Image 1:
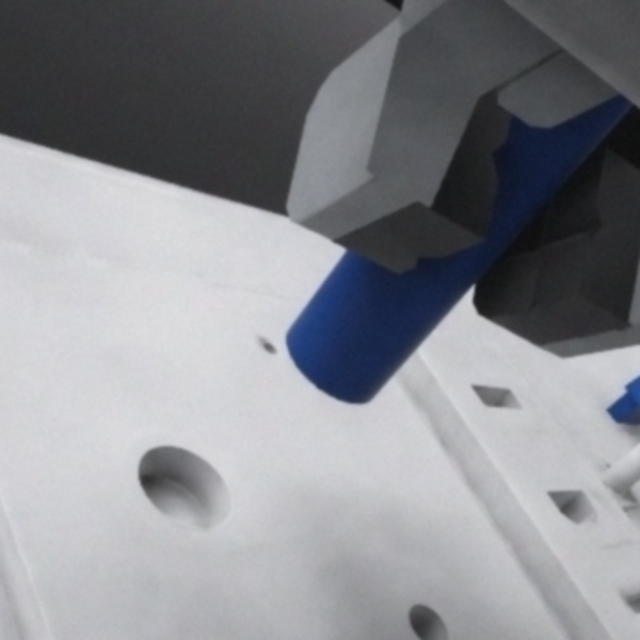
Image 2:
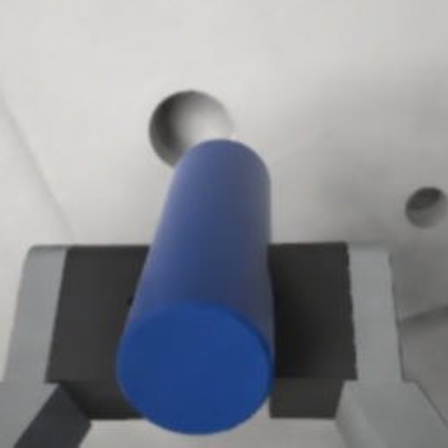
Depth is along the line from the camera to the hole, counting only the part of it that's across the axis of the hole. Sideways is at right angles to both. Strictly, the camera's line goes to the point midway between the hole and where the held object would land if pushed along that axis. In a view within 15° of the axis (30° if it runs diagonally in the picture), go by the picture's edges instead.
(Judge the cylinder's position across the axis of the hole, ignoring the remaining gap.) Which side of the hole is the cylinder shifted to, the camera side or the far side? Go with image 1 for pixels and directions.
The far side, 5 mm.
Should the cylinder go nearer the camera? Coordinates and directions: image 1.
Yes
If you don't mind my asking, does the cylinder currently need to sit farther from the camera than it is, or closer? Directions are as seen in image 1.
closer
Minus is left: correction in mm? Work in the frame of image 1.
-6 mm
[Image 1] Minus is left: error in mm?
6 mm
